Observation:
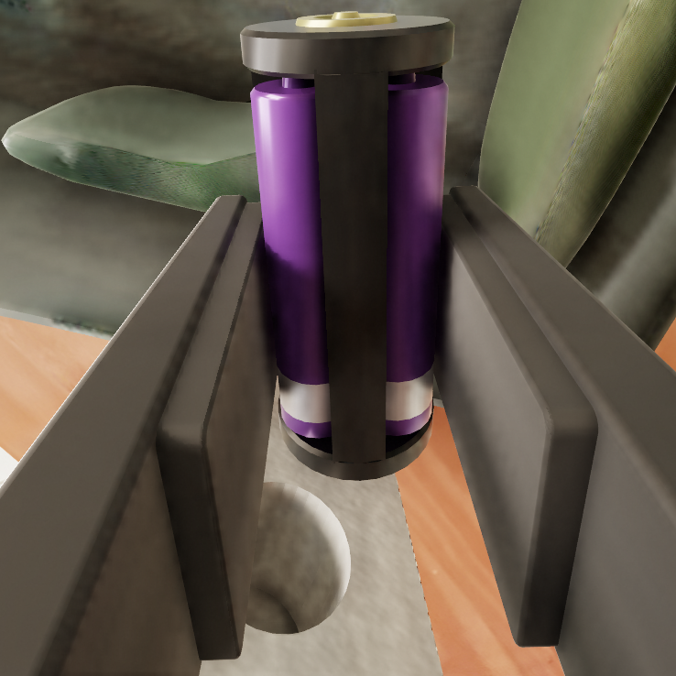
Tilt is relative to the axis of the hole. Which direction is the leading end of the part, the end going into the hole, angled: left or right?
right

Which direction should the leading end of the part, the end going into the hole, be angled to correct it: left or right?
left

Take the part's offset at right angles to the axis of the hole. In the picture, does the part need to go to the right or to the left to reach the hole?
It needs to go to the left.
